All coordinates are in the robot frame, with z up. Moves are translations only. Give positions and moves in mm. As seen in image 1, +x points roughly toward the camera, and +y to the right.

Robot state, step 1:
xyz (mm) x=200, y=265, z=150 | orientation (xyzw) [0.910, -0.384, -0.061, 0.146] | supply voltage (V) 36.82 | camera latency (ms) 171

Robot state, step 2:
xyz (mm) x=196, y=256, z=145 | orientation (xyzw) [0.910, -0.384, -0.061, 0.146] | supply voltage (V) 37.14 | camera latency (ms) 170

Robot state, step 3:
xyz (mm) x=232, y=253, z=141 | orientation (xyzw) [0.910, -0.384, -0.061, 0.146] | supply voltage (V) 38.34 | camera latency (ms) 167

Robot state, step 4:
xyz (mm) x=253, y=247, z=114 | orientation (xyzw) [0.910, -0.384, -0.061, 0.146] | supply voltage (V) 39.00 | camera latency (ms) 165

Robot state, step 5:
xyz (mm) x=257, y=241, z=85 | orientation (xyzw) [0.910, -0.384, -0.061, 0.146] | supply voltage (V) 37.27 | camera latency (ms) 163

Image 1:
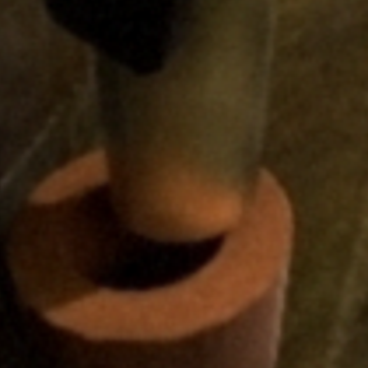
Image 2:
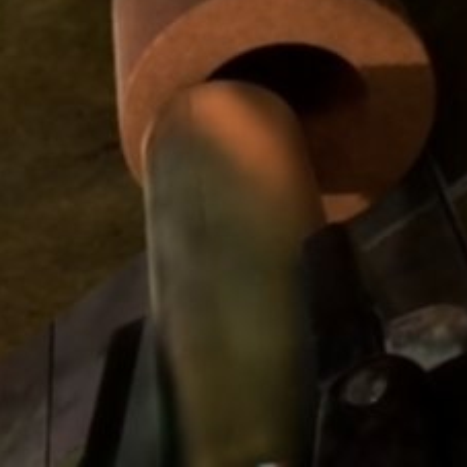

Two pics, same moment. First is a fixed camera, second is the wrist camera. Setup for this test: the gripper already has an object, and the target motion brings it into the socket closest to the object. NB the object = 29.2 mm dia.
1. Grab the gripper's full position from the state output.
x=257, y=241, z=85

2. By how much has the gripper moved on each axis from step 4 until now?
x=4, y=-6, z=-29
